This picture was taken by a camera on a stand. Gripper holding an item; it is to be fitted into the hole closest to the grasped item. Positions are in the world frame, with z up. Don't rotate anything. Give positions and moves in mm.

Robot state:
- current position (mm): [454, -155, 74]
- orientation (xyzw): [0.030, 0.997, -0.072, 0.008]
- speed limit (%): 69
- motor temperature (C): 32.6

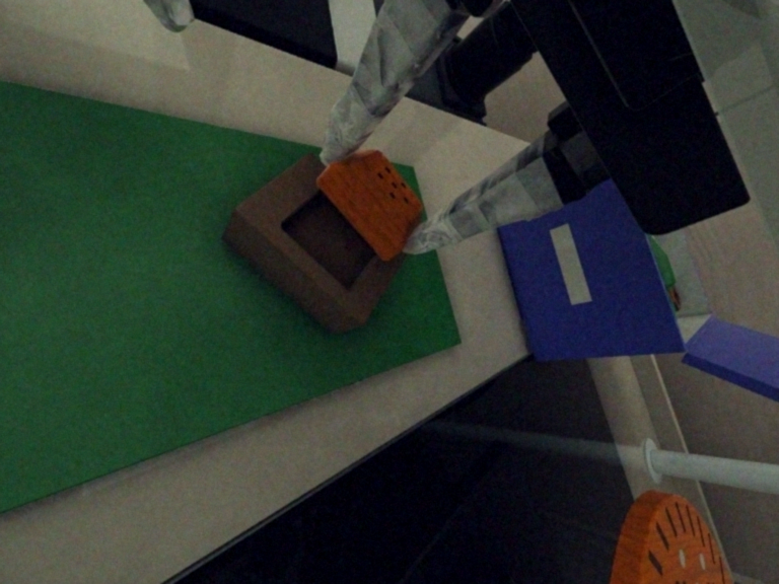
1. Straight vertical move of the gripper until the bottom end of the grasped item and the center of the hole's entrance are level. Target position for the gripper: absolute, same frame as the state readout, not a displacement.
[454, -155, 59]
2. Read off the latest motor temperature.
32.6 C
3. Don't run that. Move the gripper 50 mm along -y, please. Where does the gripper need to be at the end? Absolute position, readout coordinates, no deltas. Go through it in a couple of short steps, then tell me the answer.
Now at [454, -155, 74]
Move by [0, -50, 0]
x: 454 + 0 = 454
y: -155 - 50 = -205
z: 74 + 0 = 74
Answer: [454, -205, 74]
